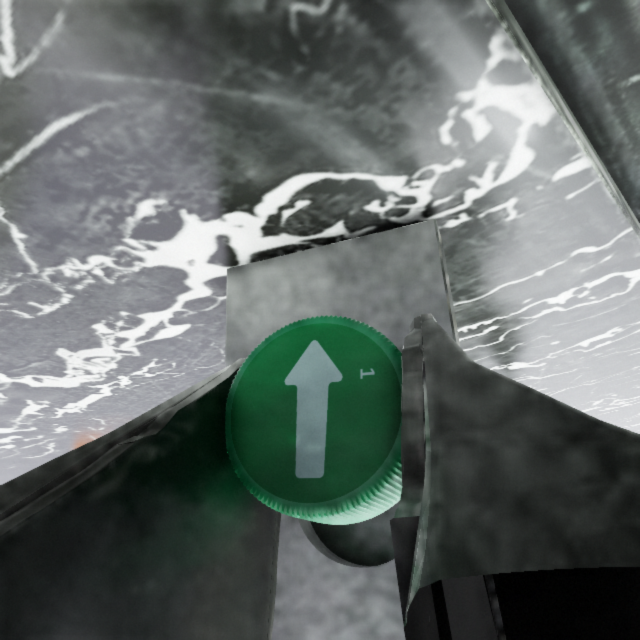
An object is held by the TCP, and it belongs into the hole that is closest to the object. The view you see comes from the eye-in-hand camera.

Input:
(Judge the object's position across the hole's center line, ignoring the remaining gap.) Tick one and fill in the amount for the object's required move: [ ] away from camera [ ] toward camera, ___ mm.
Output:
Away from camera, 5.3 mm
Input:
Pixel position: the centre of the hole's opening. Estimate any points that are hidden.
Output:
(358, 489)
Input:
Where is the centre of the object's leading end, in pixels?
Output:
(339, 426)
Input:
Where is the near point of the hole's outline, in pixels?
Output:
(425, 520)
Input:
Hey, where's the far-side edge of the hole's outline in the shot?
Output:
(299, 462)
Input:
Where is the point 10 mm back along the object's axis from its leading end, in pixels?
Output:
(318, 412)
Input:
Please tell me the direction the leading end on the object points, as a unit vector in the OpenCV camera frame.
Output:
[0.33, 0.39, 0.86]
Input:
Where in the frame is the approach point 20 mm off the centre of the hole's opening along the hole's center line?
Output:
(330, 481)
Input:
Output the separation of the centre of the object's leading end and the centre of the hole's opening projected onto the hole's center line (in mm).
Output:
40.4
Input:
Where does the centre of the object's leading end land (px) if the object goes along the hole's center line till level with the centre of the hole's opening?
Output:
(394, 460)
